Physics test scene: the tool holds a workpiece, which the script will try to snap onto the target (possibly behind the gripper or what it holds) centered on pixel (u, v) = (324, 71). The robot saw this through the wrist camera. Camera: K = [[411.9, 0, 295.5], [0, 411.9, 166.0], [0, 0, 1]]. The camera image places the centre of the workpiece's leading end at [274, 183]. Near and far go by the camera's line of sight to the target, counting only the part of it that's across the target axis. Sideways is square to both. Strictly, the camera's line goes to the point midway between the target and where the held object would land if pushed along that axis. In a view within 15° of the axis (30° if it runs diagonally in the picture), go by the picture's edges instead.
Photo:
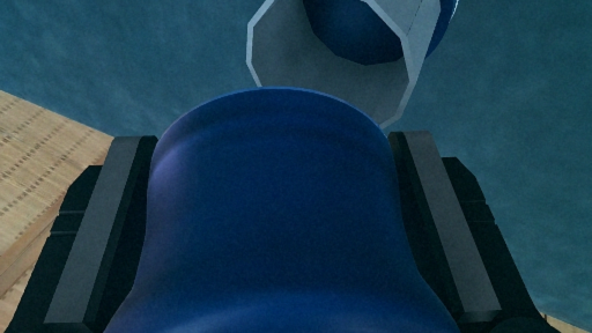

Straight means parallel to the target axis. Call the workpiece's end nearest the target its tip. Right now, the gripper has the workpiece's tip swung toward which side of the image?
Left

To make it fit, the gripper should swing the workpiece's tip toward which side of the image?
Right

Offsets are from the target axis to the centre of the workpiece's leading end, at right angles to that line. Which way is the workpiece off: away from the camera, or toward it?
away

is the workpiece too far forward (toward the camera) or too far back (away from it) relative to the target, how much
too far back, 7.3 mm

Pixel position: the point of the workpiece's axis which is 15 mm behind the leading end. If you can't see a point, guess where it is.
[277, 249]

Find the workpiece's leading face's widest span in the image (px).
243

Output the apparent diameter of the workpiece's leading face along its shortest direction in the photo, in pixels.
160

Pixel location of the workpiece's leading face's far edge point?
[243, 245]

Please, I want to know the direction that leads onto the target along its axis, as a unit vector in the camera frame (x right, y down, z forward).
[0.37, -0.68, 0.63]

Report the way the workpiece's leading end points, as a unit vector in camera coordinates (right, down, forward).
[-0.06, -0.74, 0.67]

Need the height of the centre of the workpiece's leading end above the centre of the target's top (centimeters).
2.89

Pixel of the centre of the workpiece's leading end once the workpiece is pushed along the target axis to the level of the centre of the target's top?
[323, 99]
